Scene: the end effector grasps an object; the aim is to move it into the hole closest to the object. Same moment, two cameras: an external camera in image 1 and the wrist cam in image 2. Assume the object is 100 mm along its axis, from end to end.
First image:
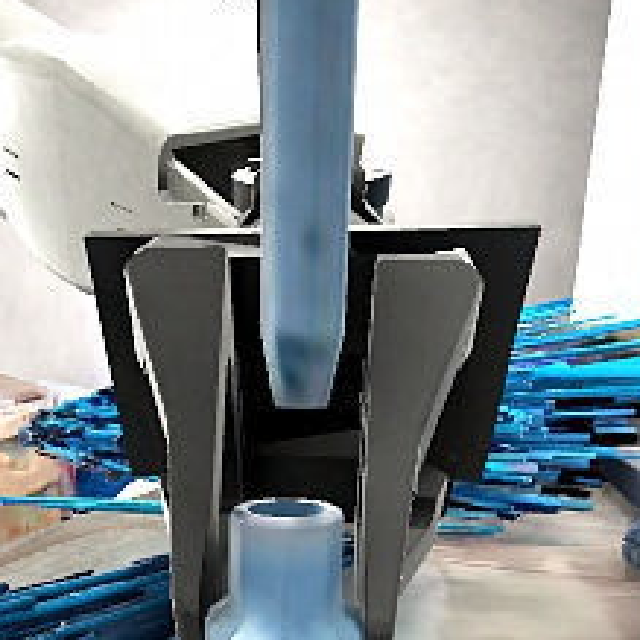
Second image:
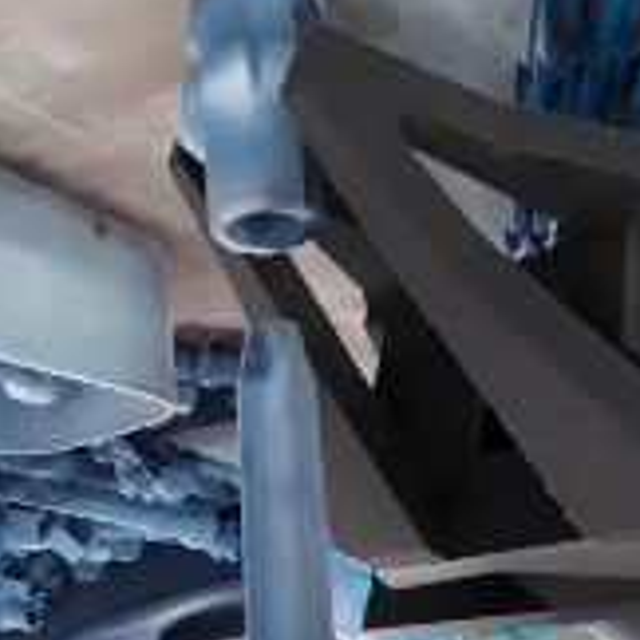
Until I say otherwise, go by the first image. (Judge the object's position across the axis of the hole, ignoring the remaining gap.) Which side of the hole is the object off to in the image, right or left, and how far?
Right, 1.7 mm

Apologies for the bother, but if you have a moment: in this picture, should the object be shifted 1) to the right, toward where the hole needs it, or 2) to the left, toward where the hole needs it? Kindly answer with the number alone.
2

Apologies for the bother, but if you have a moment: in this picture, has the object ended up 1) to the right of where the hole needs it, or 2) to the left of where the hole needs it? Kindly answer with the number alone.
1

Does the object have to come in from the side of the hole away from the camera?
Yes
